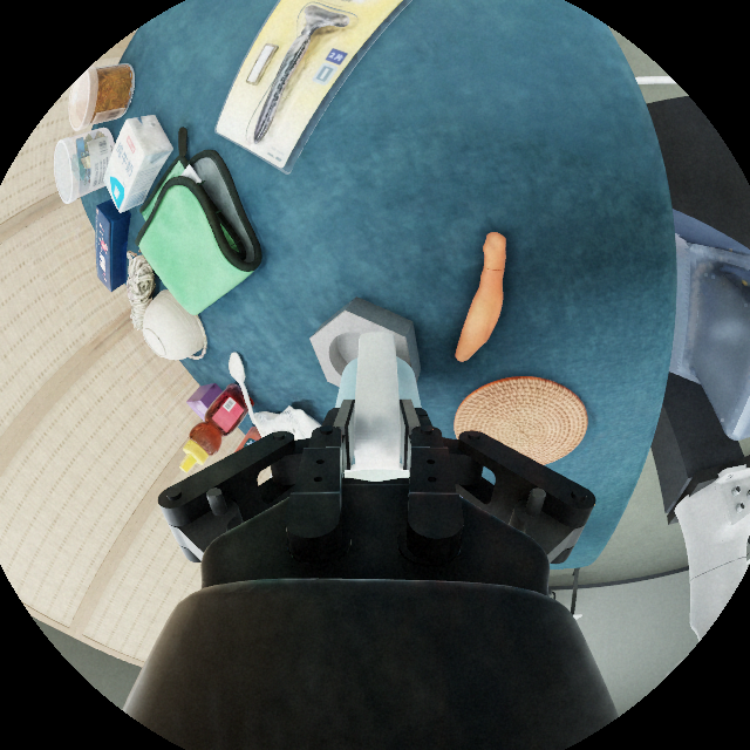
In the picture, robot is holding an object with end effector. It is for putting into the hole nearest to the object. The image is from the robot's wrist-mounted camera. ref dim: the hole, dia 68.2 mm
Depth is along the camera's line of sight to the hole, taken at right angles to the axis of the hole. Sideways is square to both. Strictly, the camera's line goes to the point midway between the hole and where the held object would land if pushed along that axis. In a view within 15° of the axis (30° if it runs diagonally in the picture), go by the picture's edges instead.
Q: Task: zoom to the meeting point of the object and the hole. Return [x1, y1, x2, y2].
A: [290, 290, 490, 490]
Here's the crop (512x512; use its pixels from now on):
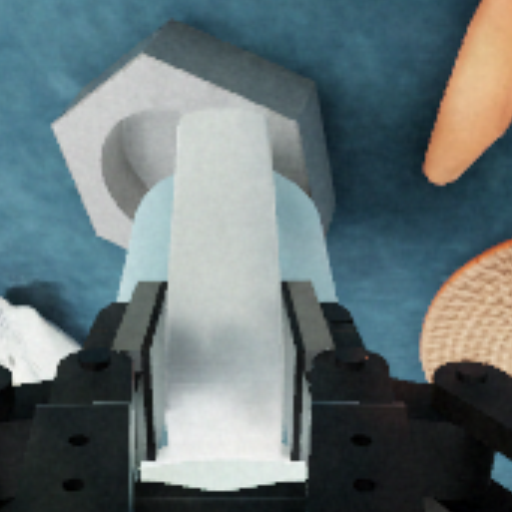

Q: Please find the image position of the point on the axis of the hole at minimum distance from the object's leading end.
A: (167, 213)

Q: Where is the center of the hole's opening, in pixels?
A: (183, 186)

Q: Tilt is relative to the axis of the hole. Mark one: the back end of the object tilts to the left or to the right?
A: right

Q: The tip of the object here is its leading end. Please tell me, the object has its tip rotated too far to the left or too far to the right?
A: Too far to the left.

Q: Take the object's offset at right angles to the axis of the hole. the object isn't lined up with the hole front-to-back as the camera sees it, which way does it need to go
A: back, away from the camera

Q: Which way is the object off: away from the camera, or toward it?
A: toward

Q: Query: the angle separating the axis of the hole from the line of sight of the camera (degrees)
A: 46

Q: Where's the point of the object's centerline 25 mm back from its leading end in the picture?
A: (226, 284)

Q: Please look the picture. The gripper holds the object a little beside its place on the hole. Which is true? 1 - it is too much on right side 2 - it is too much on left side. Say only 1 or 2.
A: 1

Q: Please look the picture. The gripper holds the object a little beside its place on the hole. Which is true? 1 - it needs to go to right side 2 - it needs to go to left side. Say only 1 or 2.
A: 2

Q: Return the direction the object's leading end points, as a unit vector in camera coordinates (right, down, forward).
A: [0.01, -0.73, 0.68]

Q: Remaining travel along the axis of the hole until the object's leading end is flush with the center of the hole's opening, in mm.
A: 15.4 mm
